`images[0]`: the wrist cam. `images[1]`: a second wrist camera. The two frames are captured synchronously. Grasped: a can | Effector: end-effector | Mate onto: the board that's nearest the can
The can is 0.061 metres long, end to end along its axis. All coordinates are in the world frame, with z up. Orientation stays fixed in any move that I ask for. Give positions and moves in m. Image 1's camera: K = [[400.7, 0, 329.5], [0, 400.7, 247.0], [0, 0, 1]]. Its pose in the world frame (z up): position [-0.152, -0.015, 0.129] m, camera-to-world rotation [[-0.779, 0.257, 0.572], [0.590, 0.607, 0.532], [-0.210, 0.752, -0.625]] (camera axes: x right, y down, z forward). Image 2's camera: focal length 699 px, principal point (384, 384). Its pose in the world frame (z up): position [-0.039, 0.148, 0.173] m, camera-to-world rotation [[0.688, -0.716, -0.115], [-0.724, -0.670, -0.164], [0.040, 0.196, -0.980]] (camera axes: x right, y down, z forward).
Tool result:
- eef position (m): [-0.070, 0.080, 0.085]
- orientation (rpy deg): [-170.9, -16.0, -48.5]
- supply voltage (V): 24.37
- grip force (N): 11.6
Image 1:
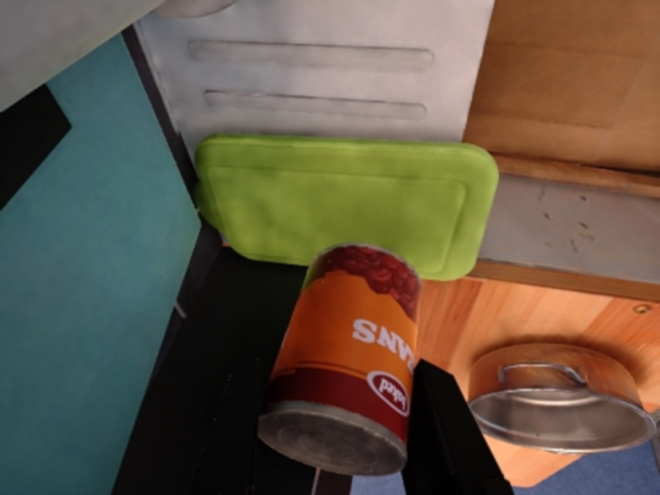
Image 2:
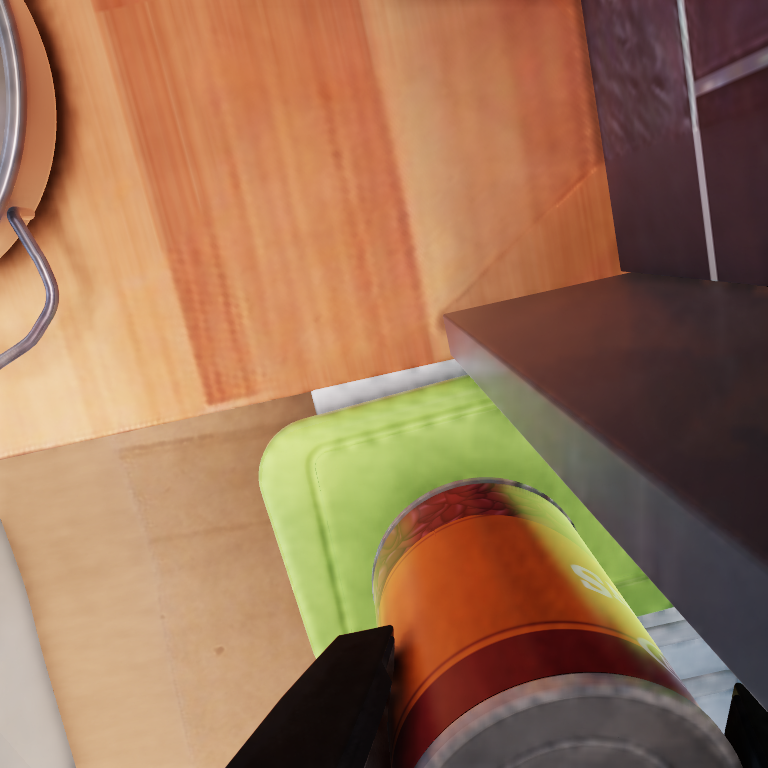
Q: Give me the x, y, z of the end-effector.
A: [-0.070, 0.080, 0.085]
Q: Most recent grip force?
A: 11.6 N
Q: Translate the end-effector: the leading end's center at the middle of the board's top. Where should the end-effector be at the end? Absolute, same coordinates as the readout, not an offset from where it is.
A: [-0.054, 0.068, 0.056]
